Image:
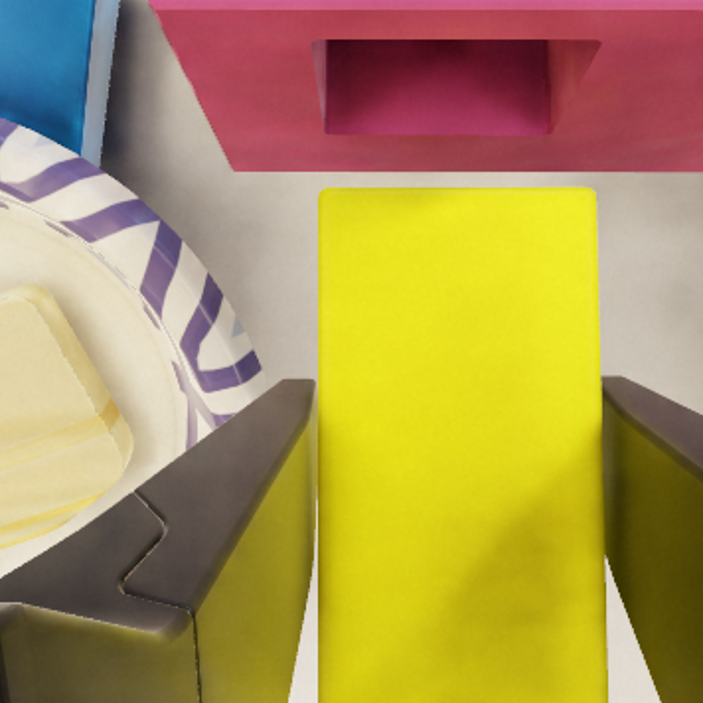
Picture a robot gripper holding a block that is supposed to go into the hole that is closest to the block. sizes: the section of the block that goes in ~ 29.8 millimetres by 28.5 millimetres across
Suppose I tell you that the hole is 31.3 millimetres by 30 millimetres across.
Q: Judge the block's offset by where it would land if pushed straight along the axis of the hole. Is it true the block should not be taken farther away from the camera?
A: Yes
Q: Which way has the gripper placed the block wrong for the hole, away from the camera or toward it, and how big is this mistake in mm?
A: Away from the camera, 1.9 mm.
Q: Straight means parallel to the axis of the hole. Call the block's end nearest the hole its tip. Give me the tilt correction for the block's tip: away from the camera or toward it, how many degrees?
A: Away from the camera, 10°
